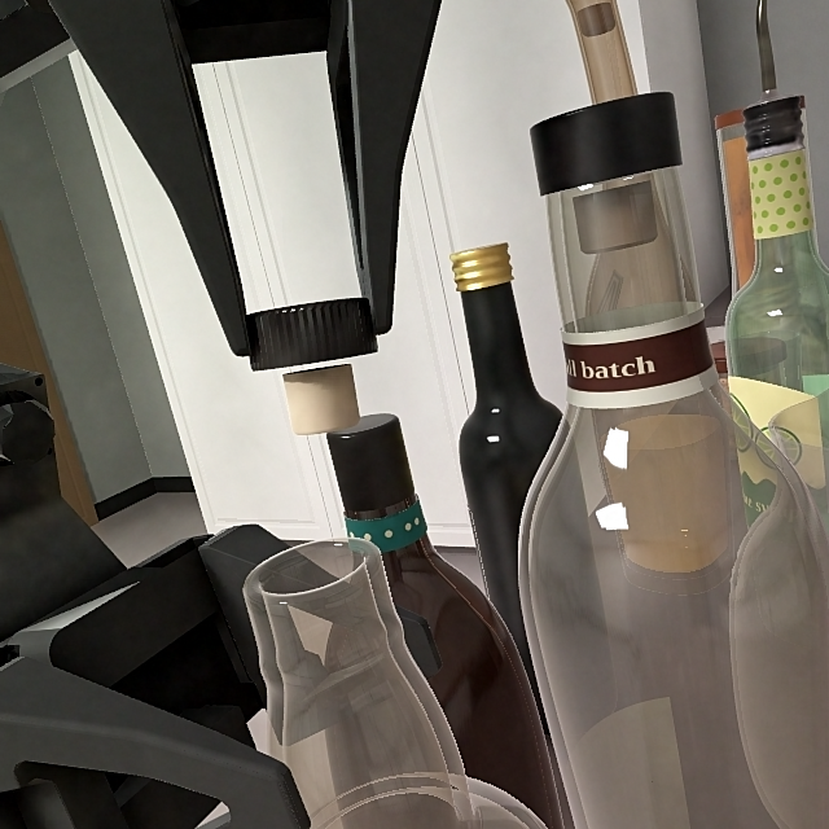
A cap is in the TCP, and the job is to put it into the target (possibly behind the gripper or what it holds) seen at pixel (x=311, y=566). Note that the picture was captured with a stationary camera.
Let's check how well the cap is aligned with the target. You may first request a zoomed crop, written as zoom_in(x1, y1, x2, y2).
zoom_in(110, 240, 550, 680)
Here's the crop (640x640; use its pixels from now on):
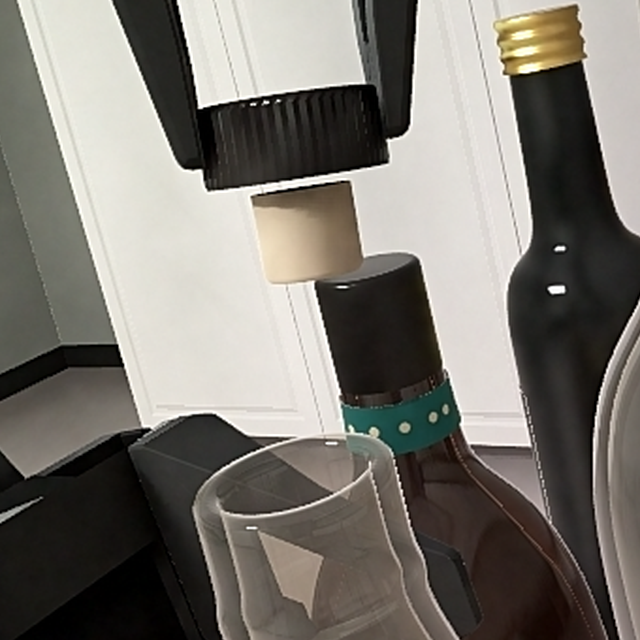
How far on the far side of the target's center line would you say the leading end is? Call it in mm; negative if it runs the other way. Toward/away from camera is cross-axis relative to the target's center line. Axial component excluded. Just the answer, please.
12
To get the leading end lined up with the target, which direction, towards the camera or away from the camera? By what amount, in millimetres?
Towards, 12 mm
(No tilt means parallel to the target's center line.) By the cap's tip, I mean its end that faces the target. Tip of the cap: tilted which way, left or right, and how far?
5° to the left
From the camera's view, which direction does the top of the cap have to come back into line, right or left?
Left
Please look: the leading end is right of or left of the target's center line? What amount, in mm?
Right, 11 mm
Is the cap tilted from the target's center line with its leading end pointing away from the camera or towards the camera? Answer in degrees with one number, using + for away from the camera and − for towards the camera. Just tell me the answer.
-6
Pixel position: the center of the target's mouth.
x=292, y=475
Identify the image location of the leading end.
x=315, y=275
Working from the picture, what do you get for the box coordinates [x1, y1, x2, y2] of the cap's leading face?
[265, 265, 364, 285]
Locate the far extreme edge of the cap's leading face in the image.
x=312, y=270
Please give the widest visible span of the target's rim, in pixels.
159 px
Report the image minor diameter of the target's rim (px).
59 px
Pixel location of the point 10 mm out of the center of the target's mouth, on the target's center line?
x=276, y=412
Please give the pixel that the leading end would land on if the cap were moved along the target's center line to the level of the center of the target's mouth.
x=353, y=429
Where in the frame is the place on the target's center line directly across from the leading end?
x=249, y=310
